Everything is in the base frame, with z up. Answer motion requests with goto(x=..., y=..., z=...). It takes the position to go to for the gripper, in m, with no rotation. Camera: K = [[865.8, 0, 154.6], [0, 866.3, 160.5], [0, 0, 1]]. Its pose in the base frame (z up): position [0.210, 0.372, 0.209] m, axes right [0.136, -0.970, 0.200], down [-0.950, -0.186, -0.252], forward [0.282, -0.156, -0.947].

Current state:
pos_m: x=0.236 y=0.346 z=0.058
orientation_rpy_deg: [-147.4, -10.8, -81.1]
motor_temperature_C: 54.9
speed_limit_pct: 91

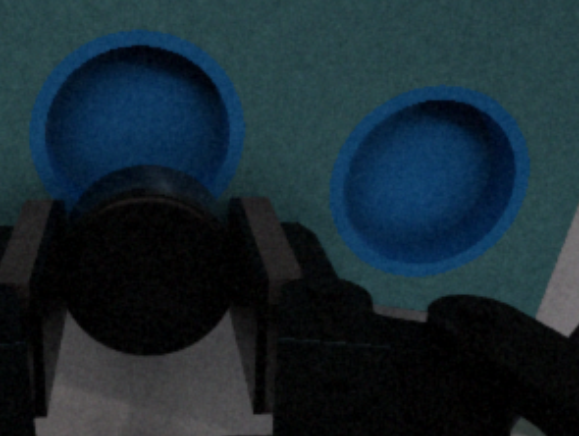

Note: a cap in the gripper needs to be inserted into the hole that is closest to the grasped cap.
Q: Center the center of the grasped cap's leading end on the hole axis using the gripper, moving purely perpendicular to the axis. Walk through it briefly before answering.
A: Now at x=0.236 y=0.346 z=0.058
Move by x=0.015 y=0.006 z=0.011
x: 0.236 + 0.015 = 0.251
y: 0.346 + 0.006 = 0.352
z: 0.058 + 0.011 = 0.069
Final answer: goto(x=0.251, y=0.352, z=0.069)
